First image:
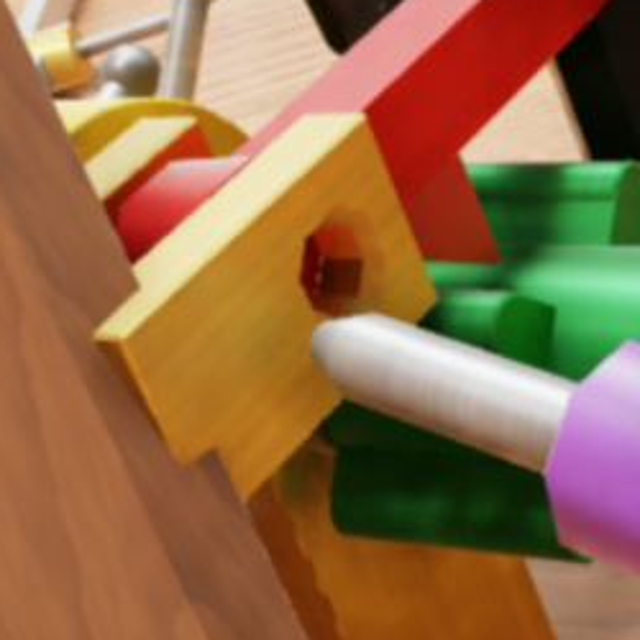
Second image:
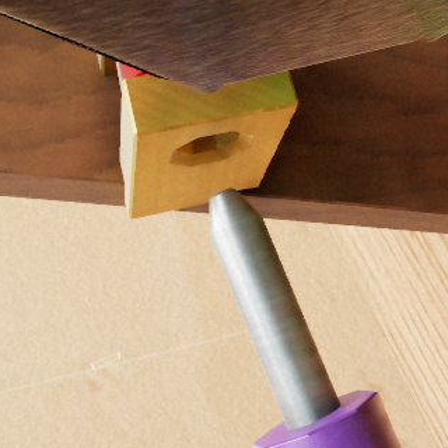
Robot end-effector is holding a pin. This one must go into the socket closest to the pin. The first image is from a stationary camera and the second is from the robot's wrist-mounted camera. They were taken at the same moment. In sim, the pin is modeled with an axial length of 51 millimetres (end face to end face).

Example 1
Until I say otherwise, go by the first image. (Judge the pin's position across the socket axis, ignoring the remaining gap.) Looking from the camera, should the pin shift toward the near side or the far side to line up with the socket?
Far side

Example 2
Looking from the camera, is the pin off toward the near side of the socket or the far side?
Near side

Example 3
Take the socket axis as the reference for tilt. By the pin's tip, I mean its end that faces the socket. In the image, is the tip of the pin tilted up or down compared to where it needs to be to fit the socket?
up

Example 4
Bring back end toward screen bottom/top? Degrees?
Toward screen top, 12.7°

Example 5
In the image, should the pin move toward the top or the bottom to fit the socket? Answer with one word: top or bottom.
top

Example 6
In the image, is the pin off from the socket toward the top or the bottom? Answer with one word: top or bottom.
bottom

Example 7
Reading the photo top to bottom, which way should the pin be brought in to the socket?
Toward the top
